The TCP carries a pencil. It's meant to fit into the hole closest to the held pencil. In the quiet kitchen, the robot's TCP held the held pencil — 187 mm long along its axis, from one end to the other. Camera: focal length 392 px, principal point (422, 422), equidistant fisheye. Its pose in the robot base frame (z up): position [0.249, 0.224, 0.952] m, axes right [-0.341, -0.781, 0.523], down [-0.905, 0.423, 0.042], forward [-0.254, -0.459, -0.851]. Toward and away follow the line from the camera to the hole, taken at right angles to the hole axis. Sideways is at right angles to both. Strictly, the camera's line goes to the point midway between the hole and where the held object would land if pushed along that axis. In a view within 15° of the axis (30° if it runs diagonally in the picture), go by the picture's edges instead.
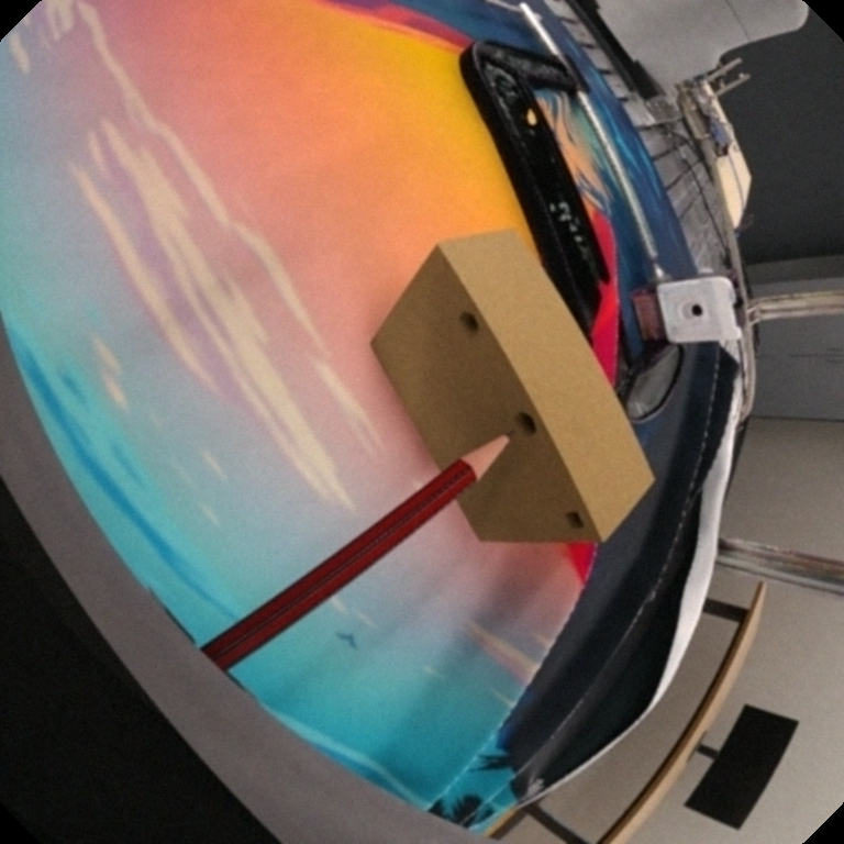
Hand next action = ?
Swing the pencil's rear end 5° up in the image, pivoting on its leading end. Shift the pencil 0.0022 m farther from the camera. Then slide it straight in.
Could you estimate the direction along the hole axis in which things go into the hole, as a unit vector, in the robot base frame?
[0.00, -1.00, 0.00]
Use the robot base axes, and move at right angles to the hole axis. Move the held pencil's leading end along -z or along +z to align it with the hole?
-z
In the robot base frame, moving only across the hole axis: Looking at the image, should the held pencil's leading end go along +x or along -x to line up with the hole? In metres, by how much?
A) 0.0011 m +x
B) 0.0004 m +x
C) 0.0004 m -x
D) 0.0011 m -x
D
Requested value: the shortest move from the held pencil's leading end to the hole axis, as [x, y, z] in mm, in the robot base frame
[-1.1, 0.0, -2.0]
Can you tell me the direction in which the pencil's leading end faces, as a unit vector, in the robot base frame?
[0.08, -1.00, -0.03]
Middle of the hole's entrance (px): (525, 424)
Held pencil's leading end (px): (515, 430)
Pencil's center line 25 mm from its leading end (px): (448, 486)
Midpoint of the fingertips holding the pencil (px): (171, 659)
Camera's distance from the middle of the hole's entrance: 10.8 cm
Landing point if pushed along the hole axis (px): (529, 420)
